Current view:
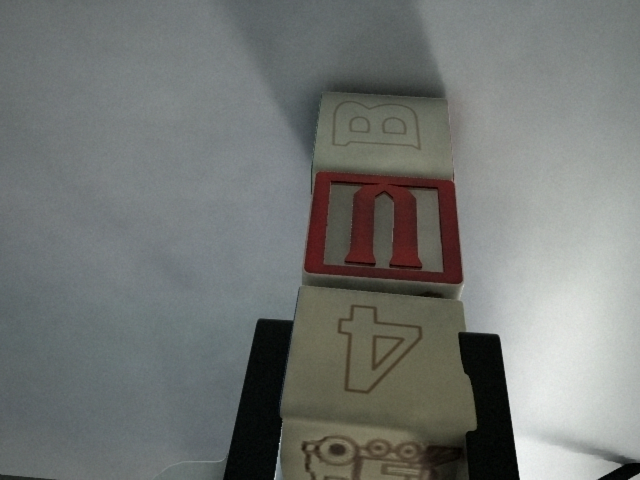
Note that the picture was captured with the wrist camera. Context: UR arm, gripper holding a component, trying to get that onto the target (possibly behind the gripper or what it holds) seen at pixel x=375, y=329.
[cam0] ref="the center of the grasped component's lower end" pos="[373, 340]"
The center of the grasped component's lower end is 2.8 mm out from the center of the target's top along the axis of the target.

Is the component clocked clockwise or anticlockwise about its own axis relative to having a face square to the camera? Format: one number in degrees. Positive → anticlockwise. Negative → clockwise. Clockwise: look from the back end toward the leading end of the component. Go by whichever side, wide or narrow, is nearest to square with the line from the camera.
-4
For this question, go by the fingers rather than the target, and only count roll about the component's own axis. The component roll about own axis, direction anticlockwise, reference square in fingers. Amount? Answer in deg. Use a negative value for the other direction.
-2
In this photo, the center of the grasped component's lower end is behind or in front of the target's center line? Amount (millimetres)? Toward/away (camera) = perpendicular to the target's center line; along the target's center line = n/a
0 mm
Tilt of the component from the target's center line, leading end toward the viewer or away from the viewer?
Away
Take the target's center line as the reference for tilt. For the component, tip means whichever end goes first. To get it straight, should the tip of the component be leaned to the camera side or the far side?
Lean it 8° to the camera side.
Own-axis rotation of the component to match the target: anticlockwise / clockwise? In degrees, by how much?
1° anticlockwise
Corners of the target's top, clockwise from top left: [301, 273], [465, 286], [439, 377], [300, 365]
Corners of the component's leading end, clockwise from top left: [299, 280], [463, 296], [438, 393], [295, 379]
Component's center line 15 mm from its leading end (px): [371, 403]
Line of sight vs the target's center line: 54°
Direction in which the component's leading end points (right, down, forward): [0.09, -0.63, 0.77]
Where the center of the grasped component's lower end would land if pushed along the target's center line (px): [373, 329]
